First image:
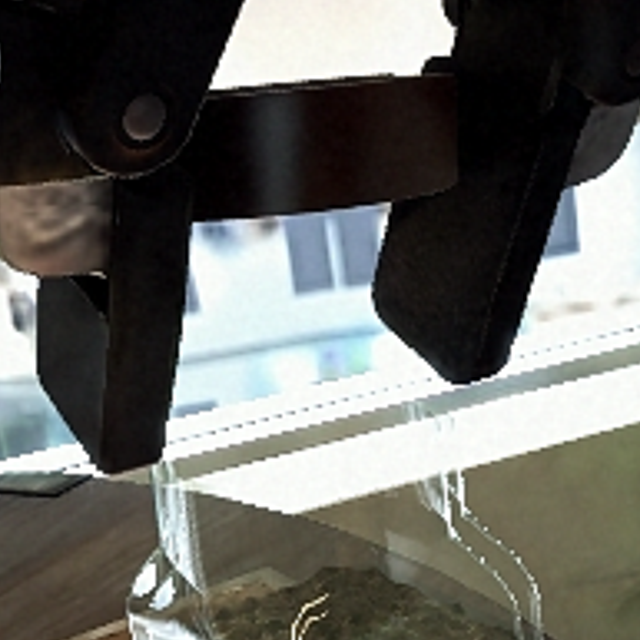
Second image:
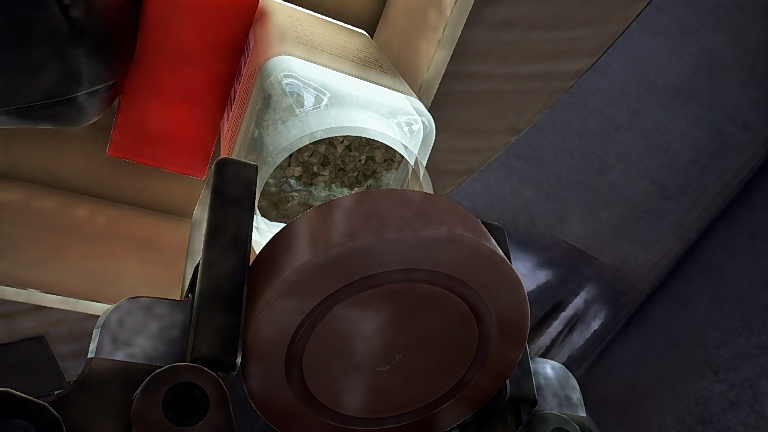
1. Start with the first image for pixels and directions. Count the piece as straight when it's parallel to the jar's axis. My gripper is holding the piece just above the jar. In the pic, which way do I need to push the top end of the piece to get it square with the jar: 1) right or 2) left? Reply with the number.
2
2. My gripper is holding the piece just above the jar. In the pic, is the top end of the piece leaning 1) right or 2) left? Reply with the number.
1
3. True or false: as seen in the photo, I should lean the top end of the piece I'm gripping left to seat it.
True
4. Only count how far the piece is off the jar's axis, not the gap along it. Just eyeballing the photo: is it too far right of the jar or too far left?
It's too far right.
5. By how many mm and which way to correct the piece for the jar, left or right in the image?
0.7 mm left
